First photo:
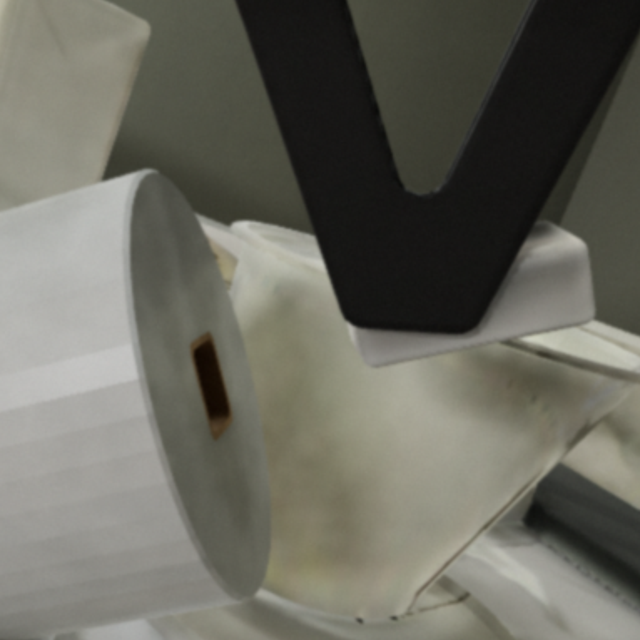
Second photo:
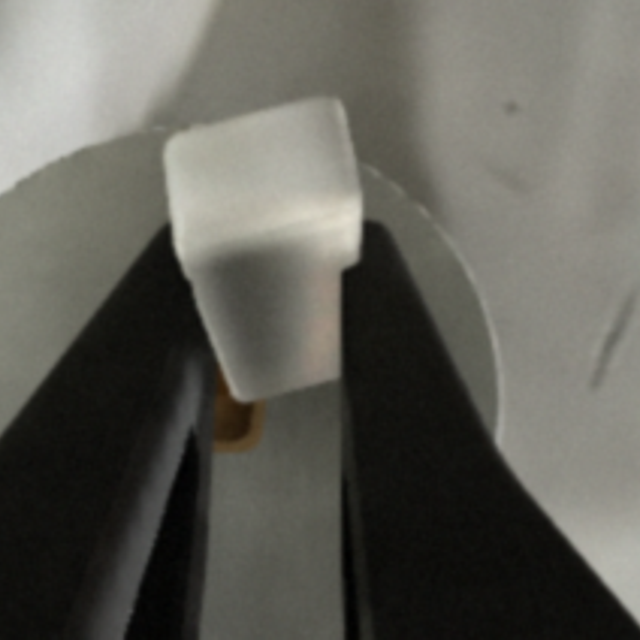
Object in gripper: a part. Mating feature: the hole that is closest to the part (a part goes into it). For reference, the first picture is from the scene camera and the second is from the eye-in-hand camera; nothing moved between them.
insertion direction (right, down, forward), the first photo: [-0.95, 0.21, 0.23]
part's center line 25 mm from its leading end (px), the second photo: (255,181)
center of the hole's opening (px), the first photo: (212,384)

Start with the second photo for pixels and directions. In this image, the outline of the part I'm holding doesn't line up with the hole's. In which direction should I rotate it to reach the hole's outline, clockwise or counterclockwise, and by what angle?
Clockwise, 13°.

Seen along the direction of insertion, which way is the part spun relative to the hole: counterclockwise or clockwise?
It's spun counterclockwise.
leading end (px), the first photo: (344,321)
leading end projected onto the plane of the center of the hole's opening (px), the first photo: (185,359)

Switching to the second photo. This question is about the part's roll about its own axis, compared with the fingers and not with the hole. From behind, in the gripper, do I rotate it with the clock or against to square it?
with

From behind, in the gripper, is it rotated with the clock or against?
against

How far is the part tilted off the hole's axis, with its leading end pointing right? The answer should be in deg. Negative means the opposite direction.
0

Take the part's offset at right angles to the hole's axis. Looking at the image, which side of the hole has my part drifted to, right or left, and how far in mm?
Right, 8.7 mm

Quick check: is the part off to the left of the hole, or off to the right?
It's off to the right.
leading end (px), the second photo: (281,344)
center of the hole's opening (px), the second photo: (186,383)

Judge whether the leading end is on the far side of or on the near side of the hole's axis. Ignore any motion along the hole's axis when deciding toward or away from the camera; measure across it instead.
near side

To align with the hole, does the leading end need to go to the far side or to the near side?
far side
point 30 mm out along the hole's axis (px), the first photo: (431,332)
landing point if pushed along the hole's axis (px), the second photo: (295,438)
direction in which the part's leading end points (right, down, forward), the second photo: [0.06, 0.57, 0.82]
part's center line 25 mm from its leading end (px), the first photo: (560,270)
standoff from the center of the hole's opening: 20.3 mm

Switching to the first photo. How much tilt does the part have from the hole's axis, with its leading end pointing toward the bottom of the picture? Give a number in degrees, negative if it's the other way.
0

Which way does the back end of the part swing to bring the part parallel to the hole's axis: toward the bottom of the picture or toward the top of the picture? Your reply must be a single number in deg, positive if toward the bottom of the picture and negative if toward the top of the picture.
0
